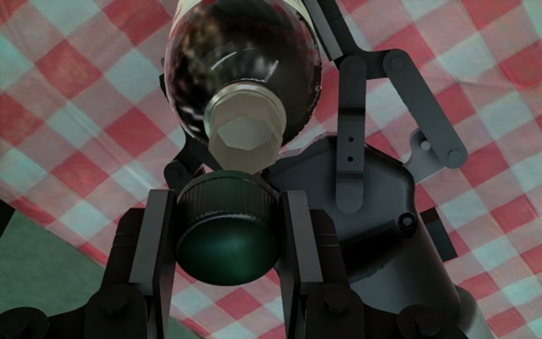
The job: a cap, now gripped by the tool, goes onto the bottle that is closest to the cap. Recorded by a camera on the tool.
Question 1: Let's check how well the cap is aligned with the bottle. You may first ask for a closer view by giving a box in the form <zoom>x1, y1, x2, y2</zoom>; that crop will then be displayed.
<zoom>100, 50, 330, 280</zoom>
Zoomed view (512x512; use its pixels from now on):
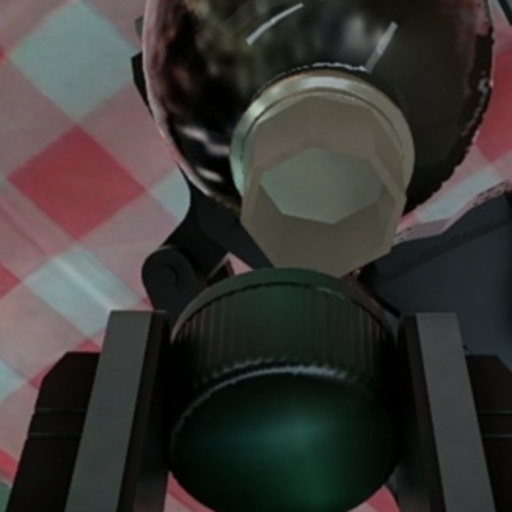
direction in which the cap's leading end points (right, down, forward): [-0.06, -0.61, 0.79]
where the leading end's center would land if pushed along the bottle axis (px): [286, 244]
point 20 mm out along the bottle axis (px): [324, 290]
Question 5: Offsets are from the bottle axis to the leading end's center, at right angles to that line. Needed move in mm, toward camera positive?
6.0 mm
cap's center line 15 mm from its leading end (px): [282, 437]
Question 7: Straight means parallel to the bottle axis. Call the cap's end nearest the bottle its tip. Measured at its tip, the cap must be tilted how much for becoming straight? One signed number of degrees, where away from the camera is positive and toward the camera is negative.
+3°
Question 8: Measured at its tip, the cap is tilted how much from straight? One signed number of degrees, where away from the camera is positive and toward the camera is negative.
-3°
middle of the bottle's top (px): [323, 210]
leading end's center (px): [283, 355]
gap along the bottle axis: 26.5 mm
